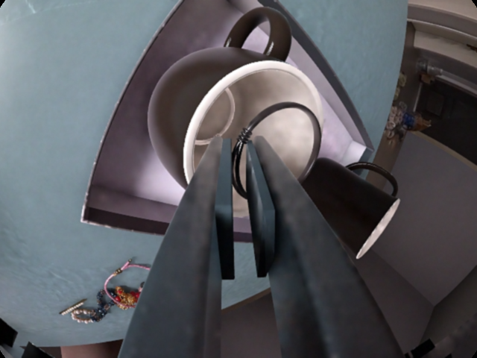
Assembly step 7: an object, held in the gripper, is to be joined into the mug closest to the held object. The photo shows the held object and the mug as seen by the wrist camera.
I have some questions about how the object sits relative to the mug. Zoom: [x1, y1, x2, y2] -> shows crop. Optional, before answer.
[160, 40, 420, 300]
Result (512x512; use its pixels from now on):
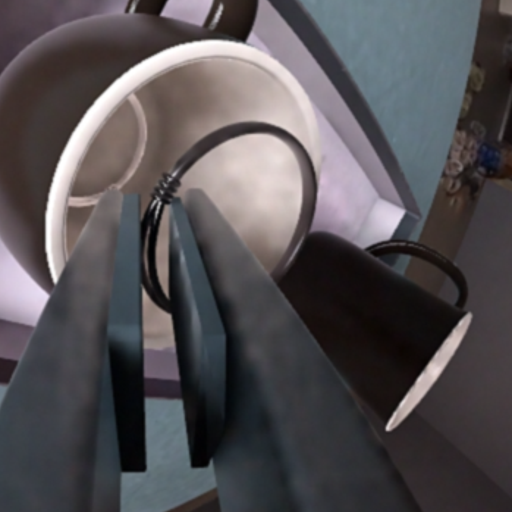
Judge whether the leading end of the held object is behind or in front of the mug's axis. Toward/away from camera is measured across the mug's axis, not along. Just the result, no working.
Behind
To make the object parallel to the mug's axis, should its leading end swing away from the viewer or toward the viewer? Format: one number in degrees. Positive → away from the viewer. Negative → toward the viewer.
-1
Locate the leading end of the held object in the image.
(230, 227)
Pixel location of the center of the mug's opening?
(214, 215)
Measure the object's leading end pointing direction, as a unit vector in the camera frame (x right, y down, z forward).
[-0.48, -0.49, 0.72]
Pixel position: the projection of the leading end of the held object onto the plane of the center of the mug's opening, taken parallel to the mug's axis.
(221, 222)
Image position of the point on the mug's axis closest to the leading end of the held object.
(222, 220)
